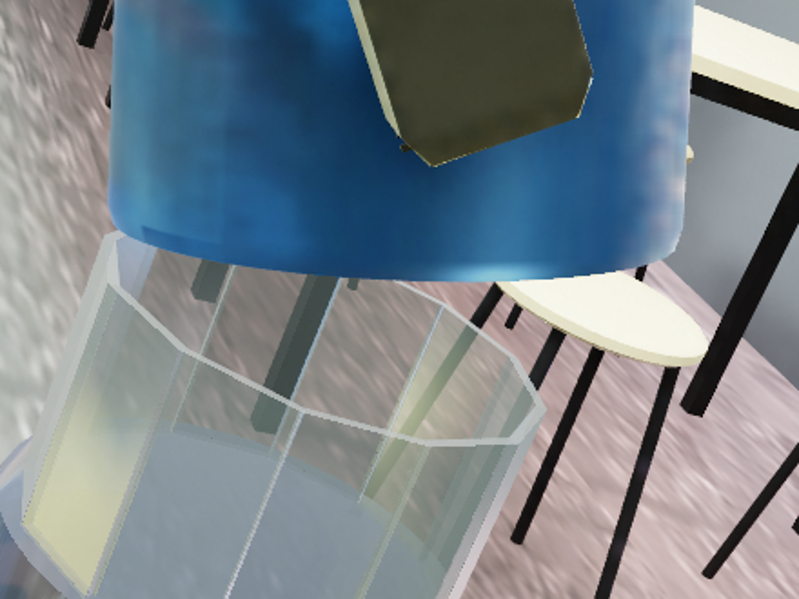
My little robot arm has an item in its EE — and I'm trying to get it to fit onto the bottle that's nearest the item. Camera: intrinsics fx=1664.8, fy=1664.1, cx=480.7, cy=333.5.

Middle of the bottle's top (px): x=330, y=323
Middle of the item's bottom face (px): x=397, y=224
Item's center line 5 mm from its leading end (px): x=399, y=179
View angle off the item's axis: 80°
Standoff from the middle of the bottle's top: 17.4 mm
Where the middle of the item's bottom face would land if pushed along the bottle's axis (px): x=341, y=358
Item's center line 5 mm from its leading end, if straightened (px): x=413, y=183
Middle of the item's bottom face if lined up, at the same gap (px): x=382, y=194

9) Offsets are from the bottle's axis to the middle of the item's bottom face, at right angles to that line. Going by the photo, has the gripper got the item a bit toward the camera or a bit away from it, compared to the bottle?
A bit toward the camera, 9.5 mm.

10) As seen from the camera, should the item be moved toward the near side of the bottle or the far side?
far

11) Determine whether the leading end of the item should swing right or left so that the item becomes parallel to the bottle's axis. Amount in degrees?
20° left

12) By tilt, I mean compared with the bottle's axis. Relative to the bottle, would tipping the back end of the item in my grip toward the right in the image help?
Yes

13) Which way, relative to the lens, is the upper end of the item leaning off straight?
Away from the lens

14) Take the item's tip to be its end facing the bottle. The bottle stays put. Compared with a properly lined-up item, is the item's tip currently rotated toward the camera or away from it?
The tip is rotated 5° toward the camera.
